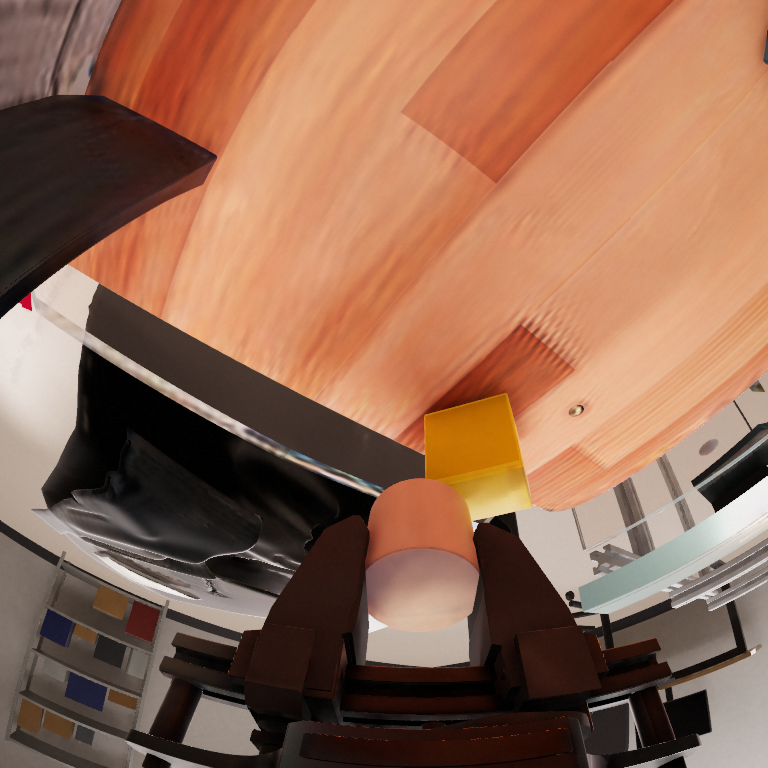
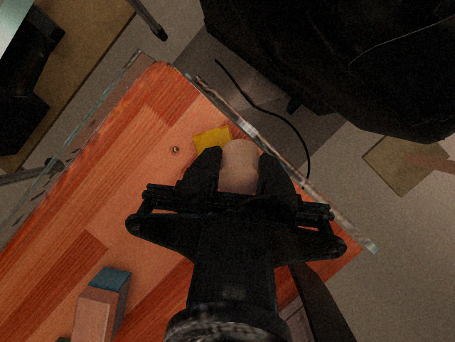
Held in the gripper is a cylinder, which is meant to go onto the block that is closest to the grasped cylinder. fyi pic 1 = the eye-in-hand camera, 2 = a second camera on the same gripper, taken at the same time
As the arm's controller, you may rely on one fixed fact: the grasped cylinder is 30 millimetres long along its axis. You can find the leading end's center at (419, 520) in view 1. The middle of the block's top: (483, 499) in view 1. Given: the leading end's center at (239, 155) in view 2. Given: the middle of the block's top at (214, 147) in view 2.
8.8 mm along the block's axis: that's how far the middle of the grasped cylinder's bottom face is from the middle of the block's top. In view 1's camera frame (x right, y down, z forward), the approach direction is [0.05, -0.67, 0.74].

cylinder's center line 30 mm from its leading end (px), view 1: (420, 594)
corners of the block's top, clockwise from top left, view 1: (424, 486), (523, 463), (533, 508), (450, 526)
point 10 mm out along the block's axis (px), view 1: (486, 527)
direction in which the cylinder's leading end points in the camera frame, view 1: [0.07, -0.27, 0.96]
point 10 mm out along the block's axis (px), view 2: (213, 149)
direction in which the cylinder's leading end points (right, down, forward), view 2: [0.08, -0.60, 0.80]
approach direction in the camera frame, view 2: [0.04, -0.19, 0.98]
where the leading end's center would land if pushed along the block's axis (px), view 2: (239, 154)
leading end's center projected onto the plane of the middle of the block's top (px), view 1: (419, 495)
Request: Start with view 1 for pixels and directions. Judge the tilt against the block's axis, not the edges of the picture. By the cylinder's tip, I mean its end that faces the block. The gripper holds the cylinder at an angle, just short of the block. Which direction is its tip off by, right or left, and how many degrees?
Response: Left, 3.0 degrees
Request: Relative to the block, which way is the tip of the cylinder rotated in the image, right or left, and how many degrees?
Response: Left, 3.0 degrees
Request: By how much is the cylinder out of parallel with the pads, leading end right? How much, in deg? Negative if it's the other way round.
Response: 0.1
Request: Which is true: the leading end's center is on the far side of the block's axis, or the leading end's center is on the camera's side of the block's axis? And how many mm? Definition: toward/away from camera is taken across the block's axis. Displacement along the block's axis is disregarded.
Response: camera's side, 5 mm
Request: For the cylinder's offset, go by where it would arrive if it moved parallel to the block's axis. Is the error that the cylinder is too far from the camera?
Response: No
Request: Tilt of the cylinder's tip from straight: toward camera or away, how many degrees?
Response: Away, 26.1°
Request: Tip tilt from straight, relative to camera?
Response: 26.1° away from the camera.
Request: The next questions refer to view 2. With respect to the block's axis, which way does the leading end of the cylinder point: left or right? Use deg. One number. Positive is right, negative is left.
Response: 2.3
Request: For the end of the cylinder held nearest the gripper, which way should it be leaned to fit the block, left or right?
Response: right
